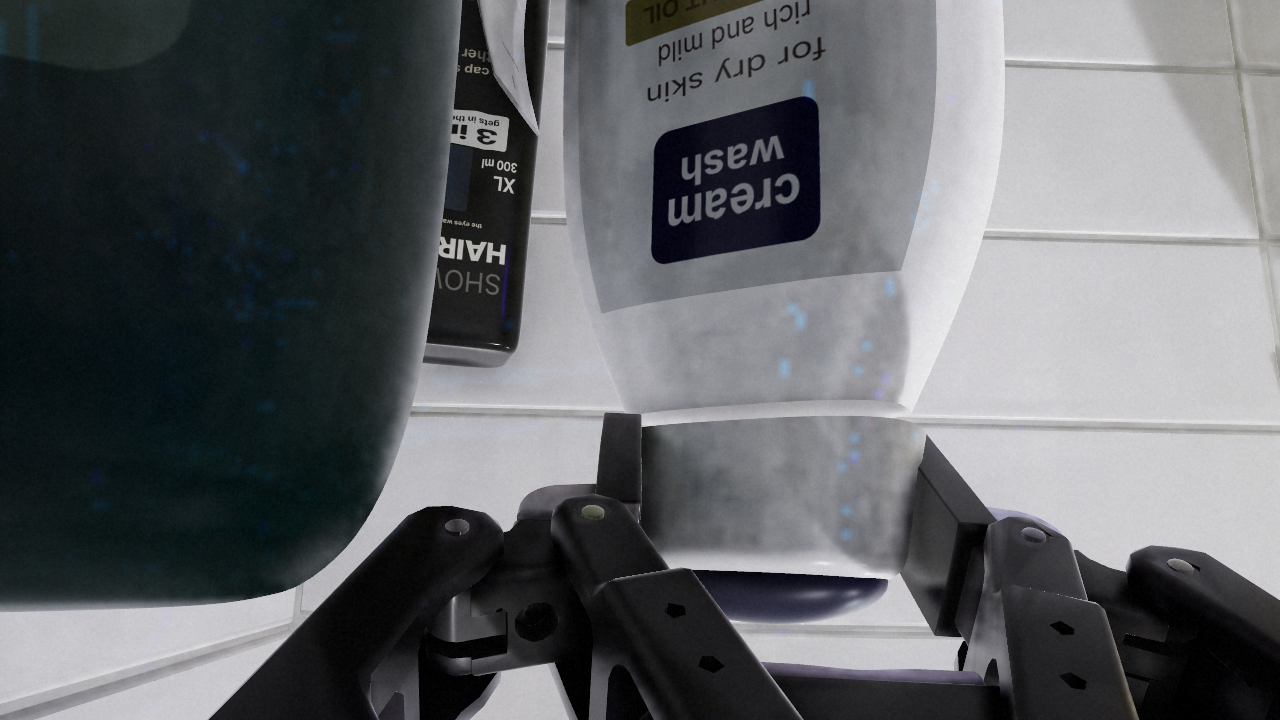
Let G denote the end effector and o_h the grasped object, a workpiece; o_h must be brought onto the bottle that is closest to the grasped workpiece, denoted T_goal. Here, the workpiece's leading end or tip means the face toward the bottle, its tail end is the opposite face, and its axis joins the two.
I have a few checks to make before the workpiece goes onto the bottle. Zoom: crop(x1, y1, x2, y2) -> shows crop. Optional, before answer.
crop(480, 170, 1030, 720)
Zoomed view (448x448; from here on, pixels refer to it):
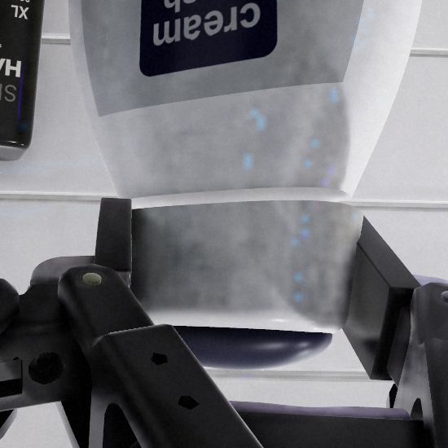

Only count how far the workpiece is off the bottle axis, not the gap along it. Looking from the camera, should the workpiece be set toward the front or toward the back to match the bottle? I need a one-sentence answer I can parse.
It should be set toward the back.

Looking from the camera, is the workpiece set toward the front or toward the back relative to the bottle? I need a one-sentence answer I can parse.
It is set toward the front.

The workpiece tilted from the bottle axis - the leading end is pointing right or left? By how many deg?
right, 1°

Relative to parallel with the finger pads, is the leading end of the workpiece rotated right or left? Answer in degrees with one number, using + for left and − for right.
0

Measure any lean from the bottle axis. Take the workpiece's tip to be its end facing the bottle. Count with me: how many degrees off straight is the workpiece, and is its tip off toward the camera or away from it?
3 degrees, away from the camera.

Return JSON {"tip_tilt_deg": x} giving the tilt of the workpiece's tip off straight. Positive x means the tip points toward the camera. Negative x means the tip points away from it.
{"tip_tilt_deg": -3}

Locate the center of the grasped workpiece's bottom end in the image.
(231, 216)

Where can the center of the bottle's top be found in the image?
(230, 200)

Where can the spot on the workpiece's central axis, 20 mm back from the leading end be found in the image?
(230, 302)

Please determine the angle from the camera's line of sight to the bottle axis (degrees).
82°

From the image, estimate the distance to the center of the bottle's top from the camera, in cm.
18.1 cm

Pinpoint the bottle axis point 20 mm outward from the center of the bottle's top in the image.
(231, 279)

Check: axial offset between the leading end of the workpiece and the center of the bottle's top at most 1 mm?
no

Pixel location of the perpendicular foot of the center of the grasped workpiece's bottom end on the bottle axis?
(230, 223)

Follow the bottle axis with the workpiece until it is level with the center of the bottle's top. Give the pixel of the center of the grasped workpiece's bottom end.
(230, 191)
